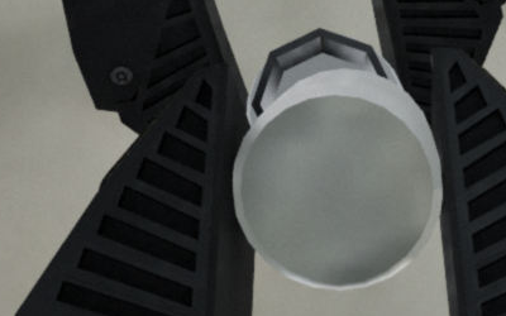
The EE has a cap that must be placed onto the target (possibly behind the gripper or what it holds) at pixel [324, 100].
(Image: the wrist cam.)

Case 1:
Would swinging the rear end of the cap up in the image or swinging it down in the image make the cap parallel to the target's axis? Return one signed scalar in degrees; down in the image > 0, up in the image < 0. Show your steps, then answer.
Bottom at (345, 158)
20 mm back along its center line: (339, 182)
If it were straight, that would be at (347, 157)
The difference has a component of 25.6 px down in the image
At about 6.78 px/mm, that's 25.6 / 6.78 = 3.8 mm
Its rear end leans asin(3.8 / 20) = 11° that way, so its bottom points up in the image
Answer: -11
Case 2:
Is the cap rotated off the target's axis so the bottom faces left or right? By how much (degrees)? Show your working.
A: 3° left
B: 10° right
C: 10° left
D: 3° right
Bottom at (345, 158)
20 mm back along its center line: (339, 182)
If it were straight, that would be at (347, 157)
The difference has a component of 8.0 px left
At about 6.79 px/mm, that's 8.0 / 6.79 = 1.2 mm
Its rear end leans asin(1.2 / 20) = 3° that way, so its bottom points right
Answer: D
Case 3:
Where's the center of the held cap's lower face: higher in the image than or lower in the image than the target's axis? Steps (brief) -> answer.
Bottom at (345, 158), target at (324, 100)
Gap along the axis ≈ 4.4 mm
Pushed straight on, it lands at (345, 158)
Its miss has a component of 58.2 px down in the image
Scale that way ≈ 5.74 px/mm
Offset = 58.2 / 5.74 = 10.1 mm
Answer: Lower
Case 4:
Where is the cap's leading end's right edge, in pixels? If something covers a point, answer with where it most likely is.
(435, 159)
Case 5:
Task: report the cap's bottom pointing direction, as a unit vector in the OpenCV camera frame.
[0.02, -0.17, 0.99]
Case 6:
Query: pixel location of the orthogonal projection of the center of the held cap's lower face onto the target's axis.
(323, 98)
